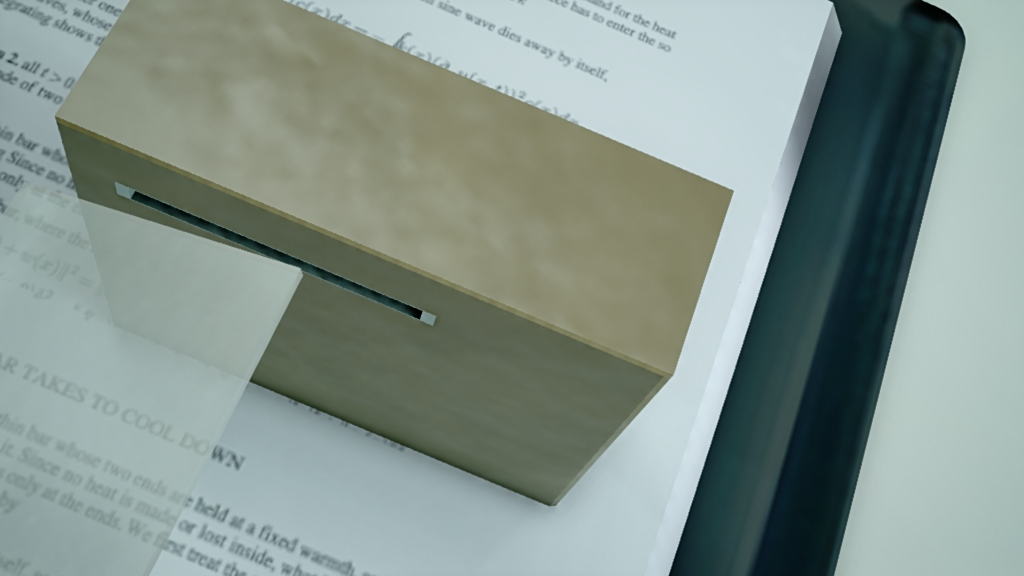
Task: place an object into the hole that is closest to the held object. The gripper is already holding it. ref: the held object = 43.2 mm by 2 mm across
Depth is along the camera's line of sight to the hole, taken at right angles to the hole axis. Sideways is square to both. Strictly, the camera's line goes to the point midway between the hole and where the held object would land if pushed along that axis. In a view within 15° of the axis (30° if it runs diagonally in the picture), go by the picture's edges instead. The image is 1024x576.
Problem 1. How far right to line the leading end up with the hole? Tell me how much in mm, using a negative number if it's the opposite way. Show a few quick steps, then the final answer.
Leading end at (161, 227), hole at (275, 254)
Gap along the axis ≈ 3.3 mm
Pushed straight in, it lands at (172, 208)
Its miss has a component of 113.0 px left
Scale that way ≈ 7.29 px/mm
Offset = 113.0 / 7.29 = 15.5 mm
So: 15.5
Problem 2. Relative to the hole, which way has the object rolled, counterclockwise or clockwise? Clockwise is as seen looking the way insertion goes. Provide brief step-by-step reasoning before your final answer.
Across its leading end, its midline runs from (27, 185) to (301, 271)
Matched to the hole, that would run from (17, 166) to (304, 288)
So it's rolled about 13° counterclockwise
So: Counterclockwise
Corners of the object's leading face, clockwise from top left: (24, 181), (300, 268), (303, 275), (29, 189)
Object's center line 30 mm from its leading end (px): (50, 415)
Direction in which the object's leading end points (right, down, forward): [0.34, -0.83, 0.45]
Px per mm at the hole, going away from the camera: 2.8
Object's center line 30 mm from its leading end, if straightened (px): (52, 417)
